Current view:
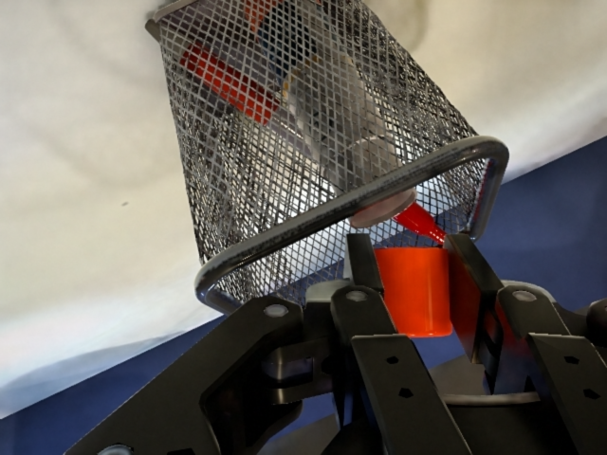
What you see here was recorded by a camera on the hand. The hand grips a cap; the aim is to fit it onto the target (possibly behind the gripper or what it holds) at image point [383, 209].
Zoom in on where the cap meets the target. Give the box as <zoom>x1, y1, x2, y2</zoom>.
<zoom>260, 170, 480, 390</zoom>
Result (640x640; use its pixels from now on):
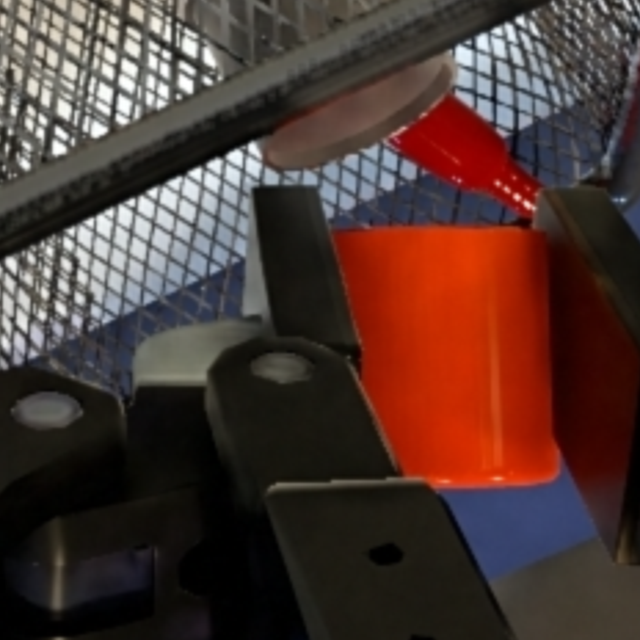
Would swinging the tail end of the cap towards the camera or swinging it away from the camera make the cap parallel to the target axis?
Towards
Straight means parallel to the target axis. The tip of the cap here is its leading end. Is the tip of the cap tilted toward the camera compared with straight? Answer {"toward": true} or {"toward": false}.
{"toward": true}
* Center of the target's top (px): (360, 116)
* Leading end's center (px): (420, 236)
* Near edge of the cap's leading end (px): (404, 226)
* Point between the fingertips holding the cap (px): (417, 276)
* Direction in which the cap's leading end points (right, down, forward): [0.00, -0.99, 0.13]
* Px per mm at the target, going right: 9.2
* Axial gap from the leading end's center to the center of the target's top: 15.2 mm
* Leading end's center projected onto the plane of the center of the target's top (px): (358, 116)
